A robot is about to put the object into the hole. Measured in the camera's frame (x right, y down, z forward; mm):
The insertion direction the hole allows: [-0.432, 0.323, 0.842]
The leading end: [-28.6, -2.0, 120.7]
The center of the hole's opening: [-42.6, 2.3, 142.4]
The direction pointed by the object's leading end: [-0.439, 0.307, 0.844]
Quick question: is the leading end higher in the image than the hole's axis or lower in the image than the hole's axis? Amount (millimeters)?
Lower, 3.7 mm
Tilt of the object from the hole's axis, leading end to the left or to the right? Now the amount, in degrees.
Left, 0.5°
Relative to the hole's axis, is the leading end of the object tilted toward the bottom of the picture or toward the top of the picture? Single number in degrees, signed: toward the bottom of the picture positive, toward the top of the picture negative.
-0.9
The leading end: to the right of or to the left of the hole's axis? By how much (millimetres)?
Right, 3.2 mm
